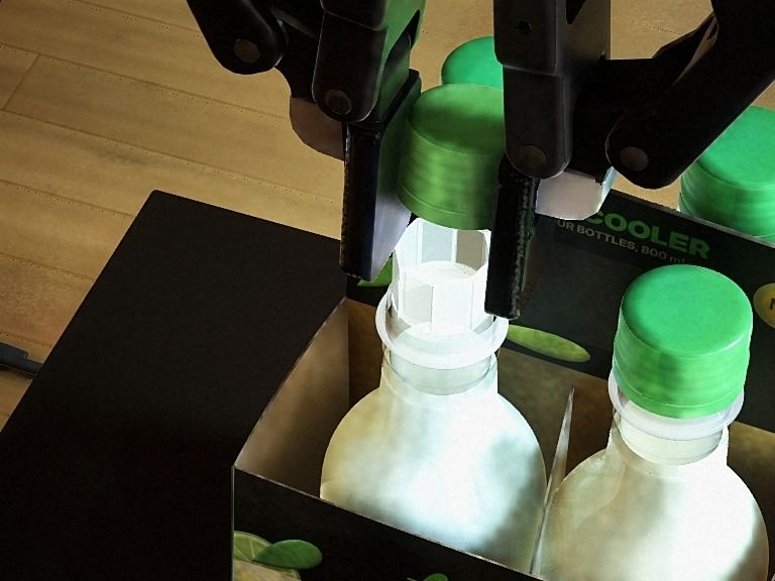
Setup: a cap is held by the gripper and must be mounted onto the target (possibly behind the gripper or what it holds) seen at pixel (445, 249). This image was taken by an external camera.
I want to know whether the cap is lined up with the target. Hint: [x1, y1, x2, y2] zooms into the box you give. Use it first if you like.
[340, 50, 590, 300]
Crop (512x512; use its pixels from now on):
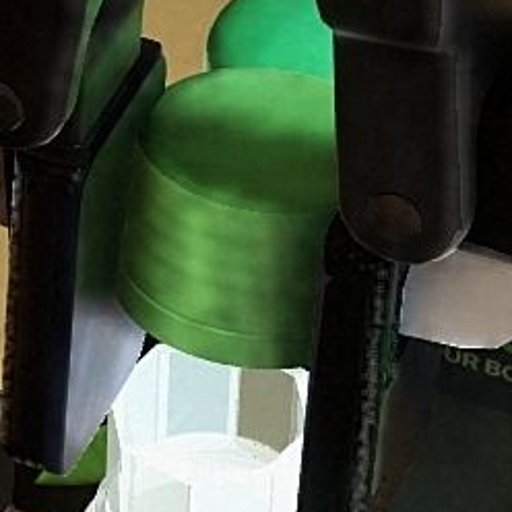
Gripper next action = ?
Swing the cap's upper end 4 deg to the left and 10 deg nearer to the camera, pivoting on its leading end. Move the cap 2.6 mm to the left. Then push it straight on.
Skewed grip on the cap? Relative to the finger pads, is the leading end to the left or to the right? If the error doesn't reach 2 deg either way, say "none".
none
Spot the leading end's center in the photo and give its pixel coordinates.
(250, 291)
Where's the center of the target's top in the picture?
(215, 409)
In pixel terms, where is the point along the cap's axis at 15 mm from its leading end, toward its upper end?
(268, 155)
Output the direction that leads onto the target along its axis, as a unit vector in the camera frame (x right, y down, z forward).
[-0.02, 0.70, 0.71]
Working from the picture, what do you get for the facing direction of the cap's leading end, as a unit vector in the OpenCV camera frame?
[-0.10, 0.81, 0.58]
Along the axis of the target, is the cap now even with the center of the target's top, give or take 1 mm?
no
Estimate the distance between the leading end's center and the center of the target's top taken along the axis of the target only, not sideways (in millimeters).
14.7 mm
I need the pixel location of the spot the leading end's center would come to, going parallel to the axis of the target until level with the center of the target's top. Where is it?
(243, 404)
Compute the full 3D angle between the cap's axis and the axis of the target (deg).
11 deg
